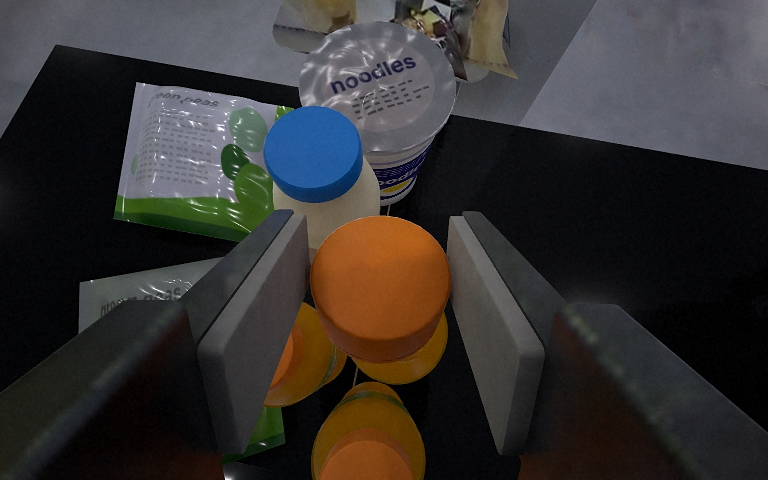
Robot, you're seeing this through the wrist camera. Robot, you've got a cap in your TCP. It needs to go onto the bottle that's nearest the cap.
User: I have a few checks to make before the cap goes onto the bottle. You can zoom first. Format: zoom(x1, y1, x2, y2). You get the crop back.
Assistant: zoom(280, 170, 480, 370)
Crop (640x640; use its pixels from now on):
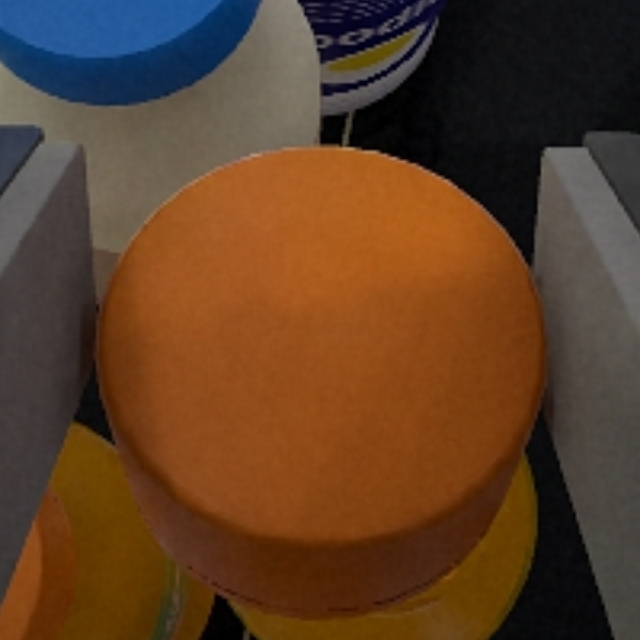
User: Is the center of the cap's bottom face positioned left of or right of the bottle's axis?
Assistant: left
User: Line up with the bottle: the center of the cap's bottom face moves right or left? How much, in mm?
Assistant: right, 8 mm
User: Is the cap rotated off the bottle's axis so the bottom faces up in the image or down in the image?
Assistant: down
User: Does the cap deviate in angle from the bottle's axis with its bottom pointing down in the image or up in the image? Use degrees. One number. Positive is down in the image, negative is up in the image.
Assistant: 15
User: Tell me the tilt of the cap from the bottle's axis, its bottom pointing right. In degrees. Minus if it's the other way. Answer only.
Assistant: 0
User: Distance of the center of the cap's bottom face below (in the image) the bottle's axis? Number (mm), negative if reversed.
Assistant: -2
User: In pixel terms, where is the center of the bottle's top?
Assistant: (390, 486)
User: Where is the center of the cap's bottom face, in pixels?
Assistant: (319, 420)
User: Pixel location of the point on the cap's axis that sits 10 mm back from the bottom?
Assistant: (321, 368)
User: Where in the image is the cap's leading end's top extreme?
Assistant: (319, 252)
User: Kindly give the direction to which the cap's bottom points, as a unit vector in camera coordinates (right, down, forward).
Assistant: [-0.03, 0.53, 0.84]
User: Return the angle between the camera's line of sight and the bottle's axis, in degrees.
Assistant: 6°
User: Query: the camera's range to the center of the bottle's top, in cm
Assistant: 13.7 cm
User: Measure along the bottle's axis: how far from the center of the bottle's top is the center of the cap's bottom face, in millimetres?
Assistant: Hard to tell from nearly end-on: about 31 to 46 mm. A side view would settle it.
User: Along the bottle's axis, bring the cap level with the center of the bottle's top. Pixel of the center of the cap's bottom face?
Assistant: (315, 467)
